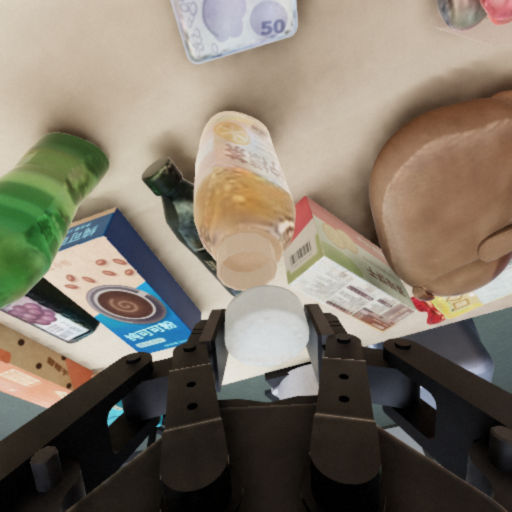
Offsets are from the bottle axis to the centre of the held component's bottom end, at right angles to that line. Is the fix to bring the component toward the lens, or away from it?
Toward the lens, 4.7 mm.
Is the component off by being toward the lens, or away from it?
Away from the lens, 4.7 mm.
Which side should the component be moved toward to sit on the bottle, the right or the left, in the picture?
left
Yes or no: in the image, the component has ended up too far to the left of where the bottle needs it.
No
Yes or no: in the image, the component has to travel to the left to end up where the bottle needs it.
Yes
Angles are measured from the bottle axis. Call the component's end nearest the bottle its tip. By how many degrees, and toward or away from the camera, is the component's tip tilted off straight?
10.0 degrees, away from the camera.
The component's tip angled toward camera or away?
away
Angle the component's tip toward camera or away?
toward
